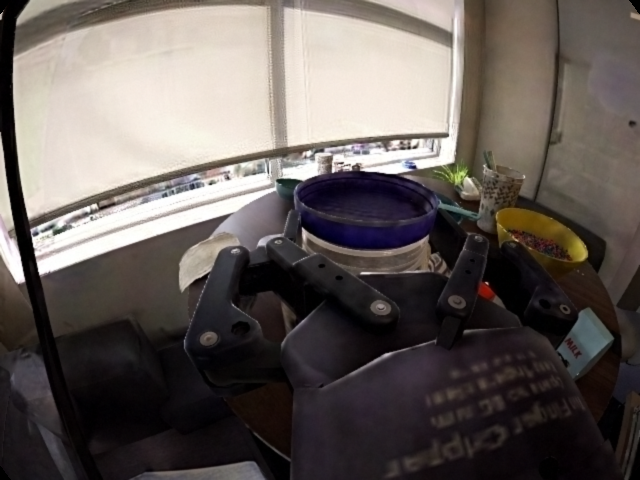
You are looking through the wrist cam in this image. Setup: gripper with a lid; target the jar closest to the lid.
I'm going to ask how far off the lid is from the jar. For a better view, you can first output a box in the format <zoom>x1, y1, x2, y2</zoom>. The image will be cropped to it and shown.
<zoom>230, 90, 500, 360</zoom>
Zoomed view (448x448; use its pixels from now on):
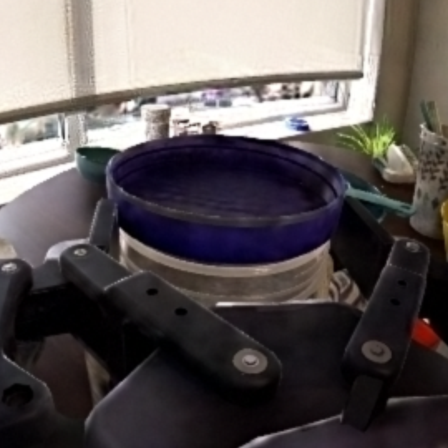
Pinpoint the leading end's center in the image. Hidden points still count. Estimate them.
[224, 205]
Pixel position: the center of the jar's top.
[223, 209]
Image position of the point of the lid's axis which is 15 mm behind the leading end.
[226, 169]
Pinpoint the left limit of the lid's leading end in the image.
[112, 197]
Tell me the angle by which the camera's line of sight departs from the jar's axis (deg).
64°
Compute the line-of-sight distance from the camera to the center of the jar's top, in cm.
18.6 cm
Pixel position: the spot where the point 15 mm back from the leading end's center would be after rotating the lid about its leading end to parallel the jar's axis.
[226, 169]
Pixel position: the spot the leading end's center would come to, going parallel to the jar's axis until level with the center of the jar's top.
[223, 214]
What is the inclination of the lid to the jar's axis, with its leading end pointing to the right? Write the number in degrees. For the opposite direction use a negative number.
0
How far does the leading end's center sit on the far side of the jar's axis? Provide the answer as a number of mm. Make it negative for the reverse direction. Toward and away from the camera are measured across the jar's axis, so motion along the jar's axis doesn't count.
-5.3
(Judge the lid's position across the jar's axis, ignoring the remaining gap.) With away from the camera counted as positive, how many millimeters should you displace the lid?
5.3 mm
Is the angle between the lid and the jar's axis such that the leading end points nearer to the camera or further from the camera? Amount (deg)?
Nearer, 1°
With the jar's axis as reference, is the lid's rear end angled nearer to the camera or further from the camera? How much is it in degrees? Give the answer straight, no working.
Further, 1°
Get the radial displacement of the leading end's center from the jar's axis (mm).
5.3 mm
